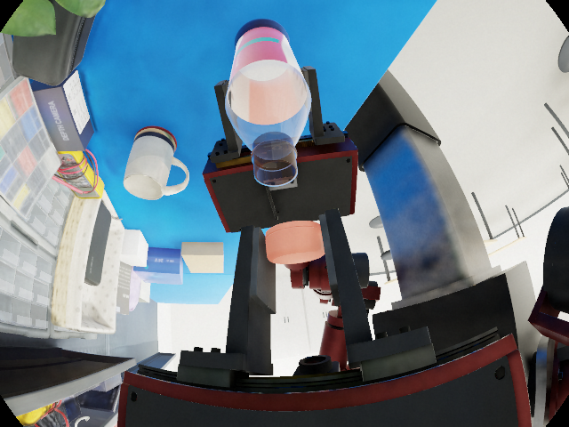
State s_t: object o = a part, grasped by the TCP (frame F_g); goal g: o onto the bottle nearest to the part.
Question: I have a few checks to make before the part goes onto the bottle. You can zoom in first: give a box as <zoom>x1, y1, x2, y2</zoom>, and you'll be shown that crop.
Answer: <zoom>210, 130, 360, 280</zoom>
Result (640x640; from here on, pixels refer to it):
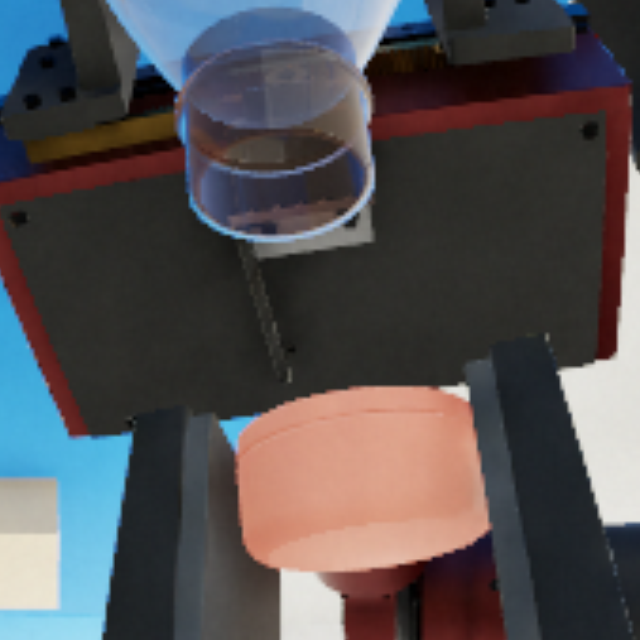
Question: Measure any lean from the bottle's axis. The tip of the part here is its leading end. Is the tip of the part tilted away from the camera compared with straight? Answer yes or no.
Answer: no
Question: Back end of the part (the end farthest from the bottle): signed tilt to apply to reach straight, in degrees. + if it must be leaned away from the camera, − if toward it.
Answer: -4°
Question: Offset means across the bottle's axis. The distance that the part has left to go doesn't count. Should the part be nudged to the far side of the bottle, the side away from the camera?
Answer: No
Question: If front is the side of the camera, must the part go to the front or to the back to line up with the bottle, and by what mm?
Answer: To the front, 4.3 mm.
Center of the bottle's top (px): (282, 188)
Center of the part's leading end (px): (357, 429)
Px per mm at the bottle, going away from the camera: 4.4
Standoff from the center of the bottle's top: 34.5 mm
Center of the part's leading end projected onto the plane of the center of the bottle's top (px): (323, 201)
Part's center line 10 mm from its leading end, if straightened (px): (368, 506)
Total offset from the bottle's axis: 6.9 mm
